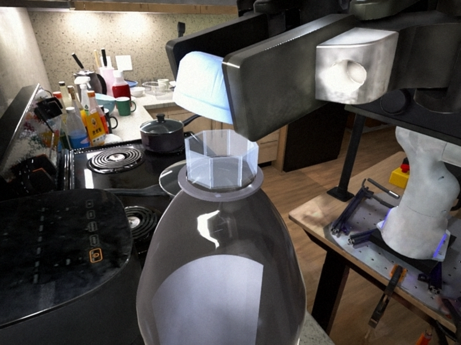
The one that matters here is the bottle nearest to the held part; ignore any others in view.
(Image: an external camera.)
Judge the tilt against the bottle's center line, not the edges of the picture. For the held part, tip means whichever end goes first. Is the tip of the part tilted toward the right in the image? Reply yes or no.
no

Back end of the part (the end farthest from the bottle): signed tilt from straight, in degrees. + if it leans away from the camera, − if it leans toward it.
6°

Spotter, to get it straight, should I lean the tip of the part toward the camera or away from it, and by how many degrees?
Away from the camera, 6°

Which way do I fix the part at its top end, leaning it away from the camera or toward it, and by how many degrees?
Toward the camera, 6°

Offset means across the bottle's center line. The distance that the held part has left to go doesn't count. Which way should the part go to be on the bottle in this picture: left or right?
left

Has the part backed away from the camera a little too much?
No

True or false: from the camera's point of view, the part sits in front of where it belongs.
True
